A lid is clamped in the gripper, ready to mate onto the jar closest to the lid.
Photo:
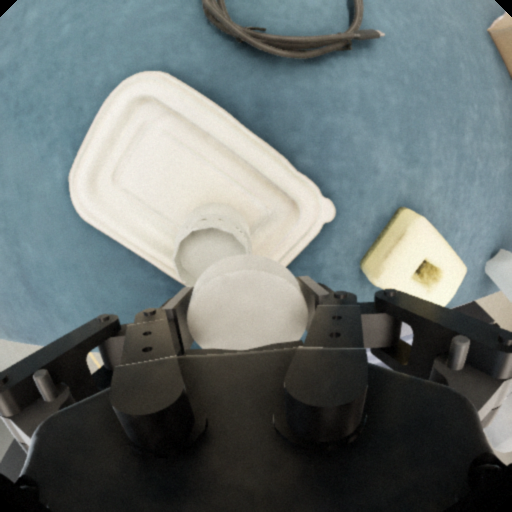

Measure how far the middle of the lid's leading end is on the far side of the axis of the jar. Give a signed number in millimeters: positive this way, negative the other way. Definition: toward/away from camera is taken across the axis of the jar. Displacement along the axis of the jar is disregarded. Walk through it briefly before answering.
Leading end at [246, 303], jar at [210, 262]
Gap along the axis ≈ 32.9 mm
Pushed straight on, it lands at [244, 269]
Its miss has a component of 5.6 px away from the camera
Scale that way ≈ 1.45 px/mm
Offset = 5.6 / 1.45 = 3.9 mm
Answer: +3.9
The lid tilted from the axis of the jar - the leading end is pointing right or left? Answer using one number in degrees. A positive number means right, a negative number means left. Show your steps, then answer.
Leading end at [246, 303]
10 mm back along its center line: [247, 316]
If it were straight, that would be at [248, 317]
The difference has a component of 0.5 px left
At about 2.19 px/mm, that's 0.5 / 2.19 = 0.2 mm
Its tail end leans asin(0.2 / 10) = 1° that way, so its leading end points right
Answer: +1
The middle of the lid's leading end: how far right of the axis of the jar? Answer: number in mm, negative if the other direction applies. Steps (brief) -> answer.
Leading end at [246, 303], jar at [210, 262]
Gap along the axis ≈ 32.9 mm
Pushed straight on, it lands at [244, 269]
Its miss has a component of 33.4 px right
Scale that way ≈ 1.67 px/mm
Offset = 33.4 / 1.67 = 20.0 mm
Answer: +20.0
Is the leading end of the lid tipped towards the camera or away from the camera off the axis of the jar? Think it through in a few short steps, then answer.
Leading end at [246, 303]
10 mm back along its center line: [247, 316]
If it were straight, that would be at [248, 317]
The difference has a component of 0.7 px towards the camera
At about 1.62 px/mm, that's 0.7 / 1.62 = 0.4 mm
Its tail end leans asin(0.4 / 10) = 2° that way, so its leading end points away from the camera
Answer: away
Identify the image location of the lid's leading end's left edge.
[192, 301]
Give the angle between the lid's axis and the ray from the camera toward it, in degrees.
36
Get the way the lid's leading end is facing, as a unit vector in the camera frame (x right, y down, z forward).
[-0.06, -0.42, 0.90]
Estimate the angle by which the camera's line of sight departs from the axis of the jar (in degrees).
29
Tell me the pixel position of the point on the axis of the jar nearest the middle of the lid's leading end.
[205, 296]
